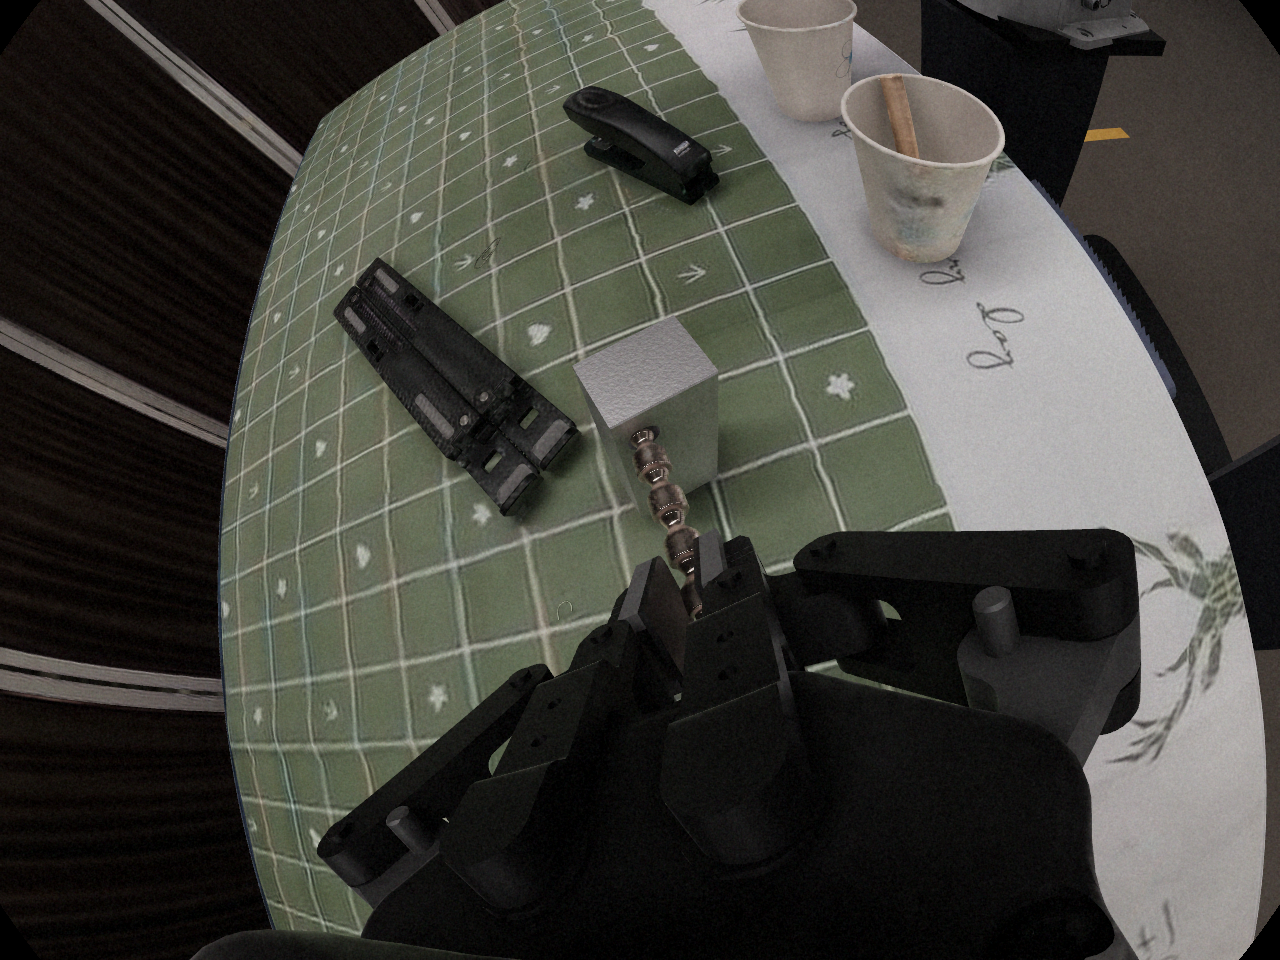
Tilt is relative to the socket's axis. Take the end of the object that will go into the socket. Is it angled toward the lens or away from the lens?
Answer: Away from the lens
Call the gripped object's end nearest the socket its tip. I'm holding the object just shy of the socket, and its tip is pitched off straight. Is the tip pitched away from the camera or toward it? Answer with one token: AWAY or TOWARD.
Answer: AWAY
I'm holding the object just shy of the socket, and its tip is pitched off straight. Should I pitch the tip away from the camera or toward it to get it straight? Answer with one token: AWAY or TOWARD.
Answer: TOWARD
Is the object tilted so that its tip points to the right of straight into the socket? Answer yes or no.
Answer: yes
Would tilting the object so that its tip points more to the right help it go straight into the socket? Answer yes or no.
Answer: no
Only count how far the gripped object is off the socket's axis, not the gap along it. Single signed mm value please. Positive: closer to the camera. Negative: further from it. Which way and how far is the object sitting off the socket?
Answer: 4.7
